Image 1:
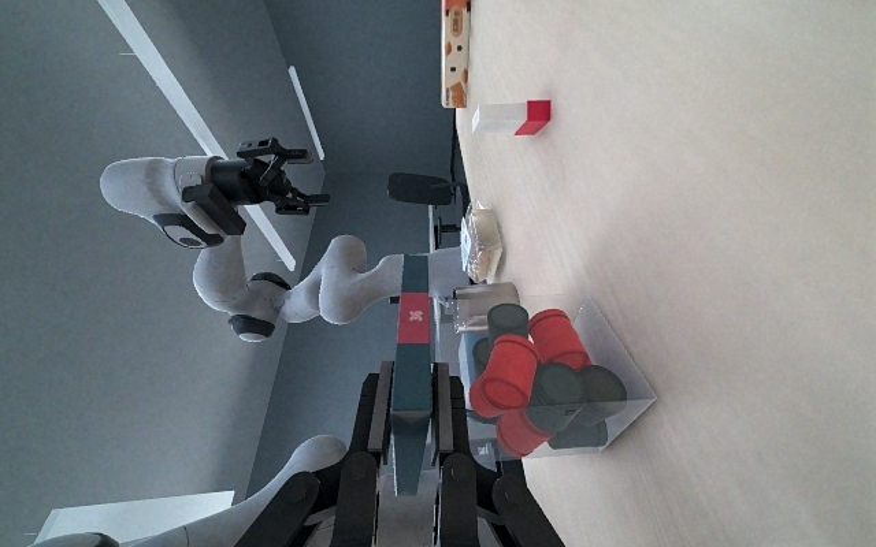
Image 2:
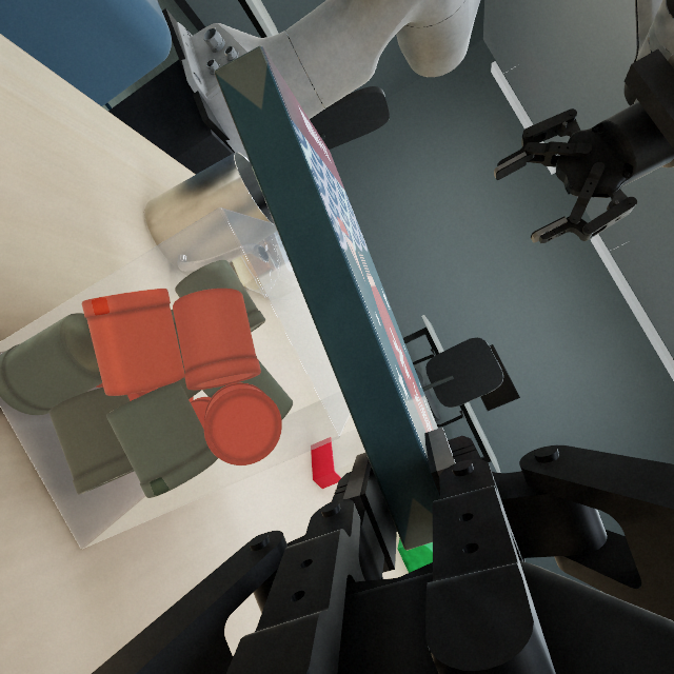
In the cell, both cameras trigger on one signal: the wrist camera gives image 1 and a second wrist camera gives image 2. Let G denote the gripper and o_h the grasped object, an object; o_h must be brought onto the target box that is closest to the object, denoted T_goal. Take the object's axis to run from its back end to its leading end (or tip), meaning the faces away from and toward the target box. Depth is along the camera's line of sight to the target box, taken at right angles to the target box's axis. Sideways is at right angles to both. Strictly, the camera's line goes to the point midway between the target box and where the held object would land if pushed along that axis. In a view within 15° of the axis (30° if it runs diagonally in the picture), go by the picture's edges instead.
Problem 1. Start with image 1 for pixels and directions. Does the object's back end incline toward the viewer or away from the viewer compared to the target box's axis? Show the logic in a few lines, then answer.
If it were straight, the object would be seen about 91° from end-on
It's seen about 87° from end-on
Its back end leans 91 - 87 = 4° toward the viewer, so its leading end points away from the viewer
So: toward

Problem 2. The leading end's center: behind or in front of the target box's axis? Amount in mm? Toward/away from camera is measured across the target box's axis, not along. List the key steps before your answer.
Image 1: leading end at (422, 383), target box at (438, 381)
Image 2: leading end at (339, 309), target box at (311, 311)
Let g be the gap along the axis, d the offset away from image 1's camera, and s the offset downward in image 1
s ≈ 0.5 mm
In image 1 it looks 11.2 mm out along the axis: 1.0 g + 0.03 d = 11.2
In image 2 it looks 4.5 mm across the axis (down is positive): -0.87 d - 0.5 s = 4.5
Solving: g = 11.4 mm, d = -5.5 mm
So: in front, 5.5 mm

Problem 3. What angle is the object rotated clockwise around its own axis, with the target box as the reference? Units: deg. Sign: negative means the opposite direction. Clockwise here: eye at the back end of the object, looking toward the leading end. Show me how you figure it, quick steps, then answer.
Across its leading end, its midline runs from (422, 326) to (422, 465)
Matched to the target box, that would run from (421, 327) to (422, 465)
So it's rolled about 2° clockwise
So: 2

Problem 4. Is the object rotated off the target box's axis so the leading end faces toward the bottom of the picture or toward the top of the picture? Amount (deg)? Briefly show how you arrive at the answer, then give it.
Leading end at (422, 383)
10 mm back along its center line: (407, 383)
If it were straight, that would be at (407, 384)
The difference has a component of 1.0 px toward the top of the picture
At about 1.56 px/mm, that's 1.0 / 1.56 = 0.6 mm
Its back end leans asin(0.6 / 10) = 3° that way, so its leading end points toward the bottom of the picture
So: down, 3°
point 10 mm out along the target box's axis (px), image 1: (424, 382)
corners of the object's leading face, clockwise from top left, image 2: (211, 70), (299, 163), (408, 439), (405, 555)
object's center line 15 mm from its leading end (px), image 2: (374, 295)
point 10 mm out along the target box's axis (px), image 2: (332, 300)
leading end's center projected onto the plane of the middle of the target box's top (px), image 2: (314, 322)
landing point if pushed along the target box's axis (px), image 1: (438, 382)
